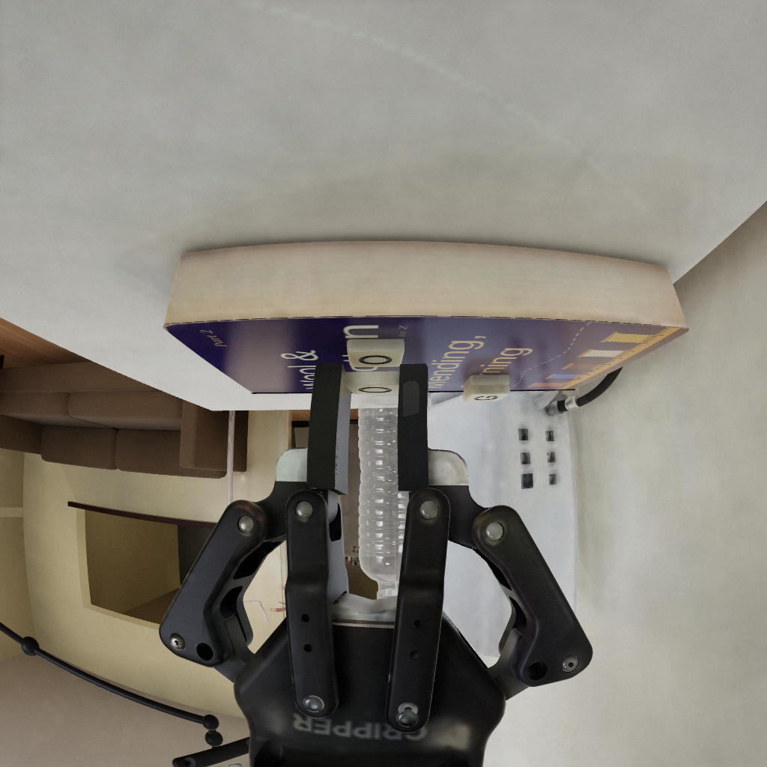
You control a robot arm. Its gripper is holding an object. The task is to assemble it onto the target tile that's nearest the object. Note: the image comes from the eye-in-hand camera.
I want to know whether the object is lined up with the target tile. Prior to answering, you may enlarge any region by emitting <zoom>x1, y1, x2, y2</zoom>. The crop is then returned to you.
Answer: <zoom>320, 320, 430, 430</zoom>
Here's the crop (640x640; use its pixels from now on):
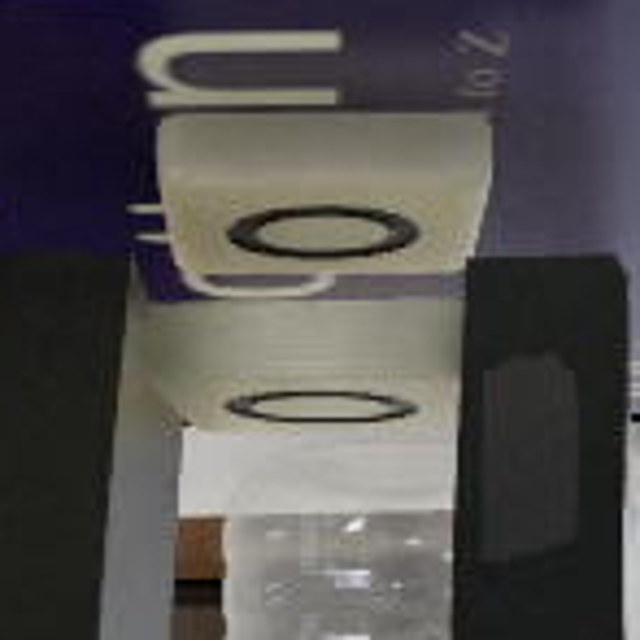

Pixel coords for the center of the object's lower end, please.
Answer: (323, 335)

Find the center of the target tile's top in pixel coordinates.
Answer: (324, 233)

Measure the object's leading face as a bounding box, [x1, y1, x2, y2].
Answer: [131, 297, 493, 369]

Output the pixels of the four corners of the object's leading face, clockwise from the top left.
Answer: (131, 302), (474, 297), (493, 366), (195, 369)

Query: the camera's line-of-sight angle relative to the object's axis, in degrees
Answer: 77.9°

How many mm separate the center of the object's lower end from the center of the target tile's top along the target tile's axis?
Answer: 6.5 mm

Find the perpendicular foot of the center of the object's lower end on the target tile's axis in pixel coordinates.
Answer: (325, 336)

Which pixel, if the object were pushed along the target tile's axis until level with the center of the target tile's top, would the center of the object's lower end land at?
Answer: (322, 232)

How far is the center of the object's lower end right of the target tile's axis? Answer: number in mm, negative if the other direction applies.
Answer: -0.1

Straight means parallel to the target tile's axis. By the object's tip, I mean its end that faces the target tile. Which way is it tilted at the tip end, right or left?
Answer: right

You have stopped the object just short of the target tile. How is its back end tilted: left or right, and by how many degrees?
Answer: Left, 1.5°

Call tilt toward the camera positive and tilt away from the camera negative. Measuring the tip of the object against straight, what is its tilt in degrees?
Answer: +2.5°

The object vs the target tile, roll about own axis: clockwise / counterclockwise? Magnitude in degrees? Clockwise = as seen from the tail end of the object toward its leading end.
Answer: counterclockwise, 7.8°

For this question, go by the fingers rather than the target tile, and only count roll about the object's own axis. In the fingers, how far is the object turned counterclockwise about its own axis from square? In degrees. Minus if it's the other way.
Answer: +2.1

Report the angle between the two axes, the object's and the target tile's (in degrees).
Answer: 2.9°
